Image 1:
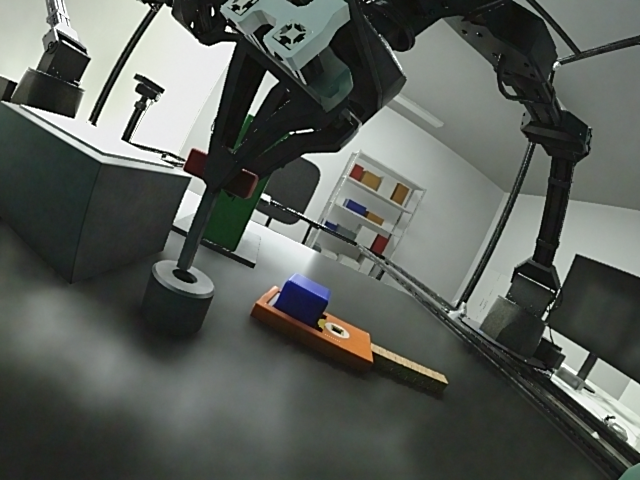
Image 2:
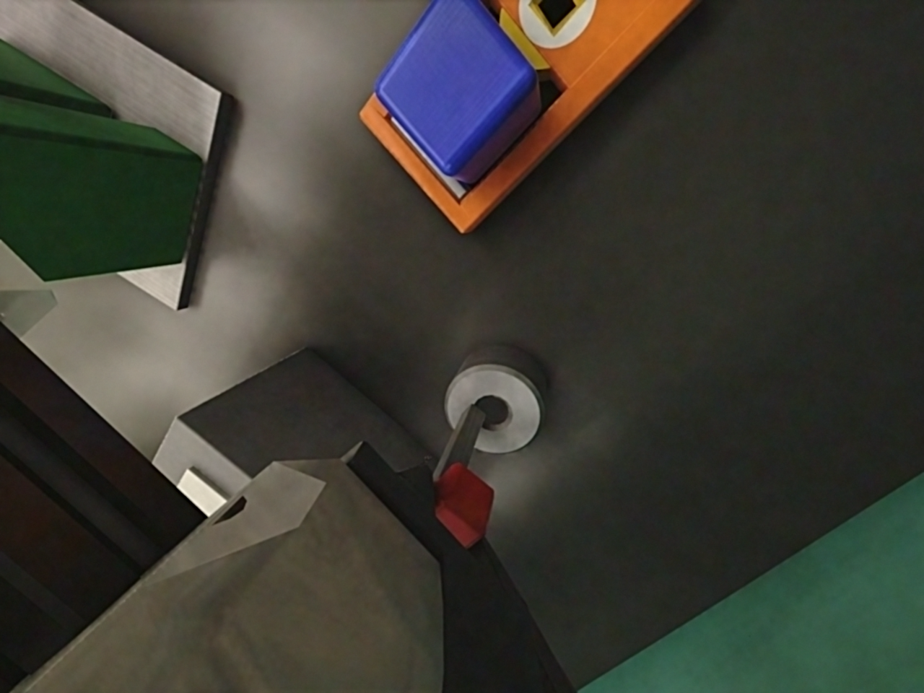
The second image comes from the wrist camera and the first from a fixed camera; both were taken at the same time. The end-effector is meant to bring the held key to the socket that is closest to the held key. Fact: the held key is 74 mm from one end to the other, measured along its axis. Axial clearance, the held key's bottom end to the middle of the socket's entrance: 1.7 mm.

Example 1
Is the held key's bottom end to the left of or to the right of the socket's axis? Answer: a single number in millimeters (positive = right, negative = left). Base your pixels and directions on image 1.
-3.1
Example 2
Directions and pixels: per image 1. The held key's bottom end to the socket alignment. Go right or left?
Right
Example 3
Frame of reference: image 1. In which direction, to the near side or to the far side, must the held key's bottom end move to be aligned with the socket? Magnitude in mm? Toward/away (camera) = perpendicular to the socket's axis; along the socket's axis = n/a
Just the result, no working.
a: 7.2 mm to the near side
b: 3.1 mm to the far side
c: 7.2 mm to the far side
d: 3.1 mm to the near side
a
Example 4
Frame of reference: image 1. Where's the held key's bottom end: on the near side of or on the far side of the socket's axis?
Far side
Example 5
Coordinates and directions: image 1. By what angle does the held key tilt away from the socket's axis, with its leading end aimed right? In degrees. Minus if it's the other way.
1.3
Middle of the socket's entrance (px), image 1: x=184, y=276
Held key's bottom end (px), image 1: x=183, y=267
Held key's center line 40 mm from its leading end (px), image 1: x=203, y=211
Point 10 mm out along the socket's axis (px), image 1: x=190, y=262
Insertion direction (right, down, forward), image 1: [-0.45, 0.88, 0.11]
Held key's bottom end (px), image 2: x=473, y=413
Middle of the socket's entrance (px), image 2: x=492, y=413
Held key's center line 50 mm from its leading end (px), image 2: x=439, y=496
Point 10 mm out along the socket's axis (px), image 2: x=488, y=425
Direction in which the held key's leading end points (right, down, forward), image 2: [0.24, -0.35, 0.91]
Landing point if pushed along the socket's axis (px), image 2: x=474, y=411
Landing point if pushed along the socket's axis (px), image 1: x=182, y=270
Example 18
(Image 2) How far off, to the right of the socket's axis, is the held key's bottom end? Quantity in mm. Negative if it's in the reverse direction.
-7.4
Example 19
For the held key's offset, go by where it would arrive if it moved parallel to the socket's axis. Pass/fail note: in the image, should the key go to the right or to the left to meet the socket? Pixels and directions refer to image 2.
To the right
